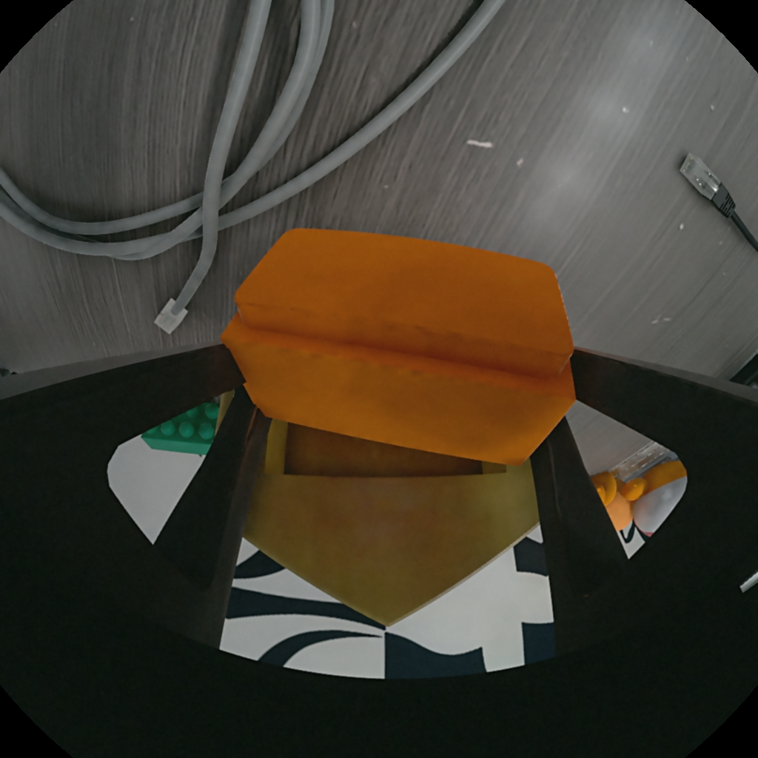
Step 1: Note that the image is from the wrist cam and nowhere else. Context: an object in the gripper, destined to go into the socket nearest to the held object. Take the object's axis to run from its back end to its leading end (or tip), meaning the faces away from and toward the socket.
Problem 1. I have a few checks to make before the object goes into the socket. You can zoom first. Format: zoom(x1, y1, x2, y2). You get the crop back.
zoom(190, 150, 620, 580)
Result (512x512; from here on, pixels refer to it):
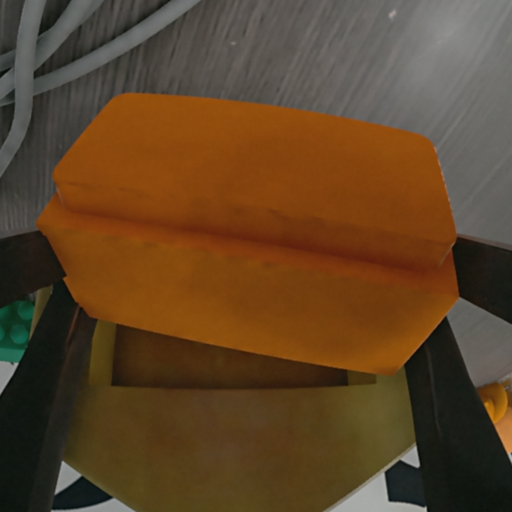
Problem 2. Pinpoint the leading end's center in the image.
(248, 280)
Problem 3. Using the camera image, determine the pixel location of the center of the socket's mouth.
(234, 314)
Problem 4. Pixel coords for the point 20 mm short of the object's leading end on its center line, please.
(254, 214)
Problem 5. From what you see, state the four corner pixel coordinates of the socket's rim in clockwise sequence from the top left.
(105, 247), (358, 250), (376, 383), (88, 384)
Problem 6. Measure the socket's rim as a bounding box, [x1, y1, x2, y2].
[88, 247, 376, 384]
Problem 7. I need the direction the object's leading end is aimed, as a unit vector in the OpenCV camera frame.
[0.00, 0.60, 0.80]
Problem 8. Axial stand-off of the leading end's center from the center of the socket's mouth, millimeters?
10.8 mm
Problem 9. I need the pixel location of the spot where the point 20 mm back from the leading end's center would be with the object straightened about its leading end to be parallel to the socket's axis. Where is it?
(257, 230)
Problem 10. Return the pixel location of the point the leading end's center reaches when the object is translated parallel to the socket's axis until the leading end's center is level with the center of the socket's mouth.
(245, 299)
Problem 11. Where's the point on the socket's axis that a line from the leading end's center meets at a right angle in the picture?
(236, 296)
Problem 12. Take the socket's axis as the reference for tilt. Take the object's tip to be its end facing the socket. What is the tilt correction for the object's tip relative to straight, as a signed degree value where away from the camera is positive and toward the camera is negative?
+9.8°
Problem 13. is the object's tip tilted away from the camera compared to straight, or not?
no
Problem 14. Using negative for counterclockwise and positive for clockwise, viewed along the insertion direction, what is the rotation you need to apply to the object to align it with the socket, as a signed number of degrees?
-13.0°
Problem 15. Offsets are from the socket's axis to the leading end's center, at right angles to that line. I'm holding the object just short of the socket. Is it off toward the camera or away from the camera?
It's off away from the camera.
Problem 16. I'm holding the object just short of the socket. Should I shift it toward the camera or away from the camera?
I should shift it toward the camera.
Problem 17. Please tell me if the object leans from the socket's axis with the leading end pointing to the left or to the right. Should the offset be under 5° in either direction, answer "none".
none
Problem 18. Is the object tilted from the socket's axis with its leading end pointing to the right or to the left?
Right
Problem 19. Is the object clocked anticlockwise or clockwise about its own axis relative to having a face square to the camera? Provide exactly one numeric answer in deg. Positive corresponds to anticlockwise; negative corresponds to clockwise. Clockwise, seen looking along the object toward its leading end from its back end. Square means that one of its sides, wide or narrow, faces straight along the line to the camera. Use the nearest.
-6.8
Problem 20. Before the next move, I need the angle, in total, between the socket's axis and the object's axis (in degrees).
10.3
